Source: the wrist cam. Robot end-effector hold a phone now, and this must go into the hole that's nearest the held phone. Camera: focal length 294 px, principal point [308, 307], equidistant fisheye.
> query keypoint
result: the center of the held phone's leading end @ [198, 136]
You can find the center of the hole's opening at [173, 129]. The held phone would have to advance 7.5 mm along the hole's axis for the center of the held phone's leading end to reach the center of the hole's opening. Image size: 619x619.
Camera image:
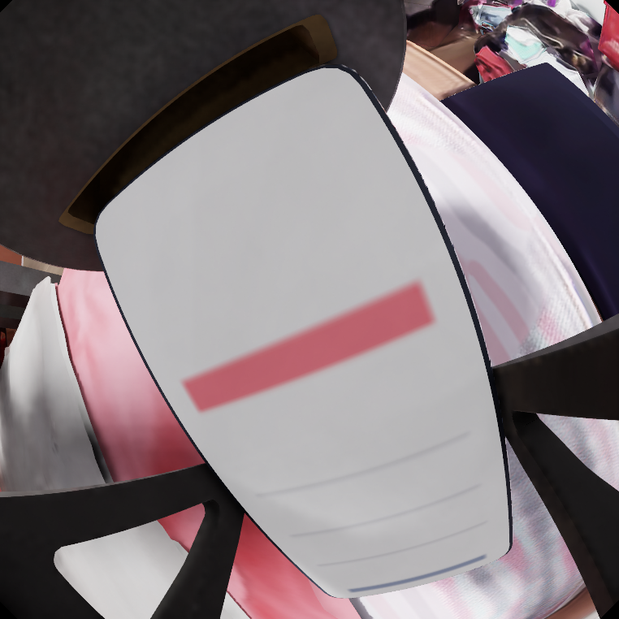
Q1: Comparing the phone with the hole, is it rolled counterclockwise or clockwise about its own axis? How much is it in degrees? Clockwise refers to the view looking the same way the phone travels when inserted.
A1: 1° clockwise
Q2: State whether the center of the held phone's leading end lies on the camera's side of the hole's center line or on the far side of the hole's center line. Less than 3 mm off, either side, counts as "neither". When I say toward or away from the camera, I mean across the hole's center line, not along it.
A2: neither
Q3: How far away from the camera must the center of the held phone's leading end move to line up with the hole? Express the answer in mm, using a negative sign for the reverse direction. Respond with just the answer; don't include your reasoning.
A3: +1
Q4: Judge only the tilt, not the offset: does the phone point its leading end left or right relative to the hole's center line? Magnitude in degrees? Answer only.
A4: 7° left
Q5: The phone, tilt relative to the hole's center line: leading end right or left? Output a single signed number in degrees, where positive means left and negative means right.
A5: +7
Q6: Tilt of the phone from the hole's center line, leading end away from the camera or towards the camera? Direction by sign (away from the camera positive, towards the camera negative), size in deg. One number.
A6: -20
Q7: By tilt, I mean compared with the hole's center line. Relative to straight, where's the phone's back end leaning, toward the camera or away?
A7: It's leaning away from the camera.
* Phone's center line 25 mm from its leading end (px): [239, 228]
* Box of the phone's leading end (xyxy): [97, 59, 333, 212]
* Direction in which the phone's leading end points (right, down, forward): [-0.43, -0.90, -0.11]
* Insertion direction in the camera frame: [-0.39, -0.89, 0.25]
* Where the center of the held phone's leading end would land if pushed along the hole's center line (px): [193, 120]
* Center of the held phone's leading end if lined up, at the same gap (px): [177, 146]
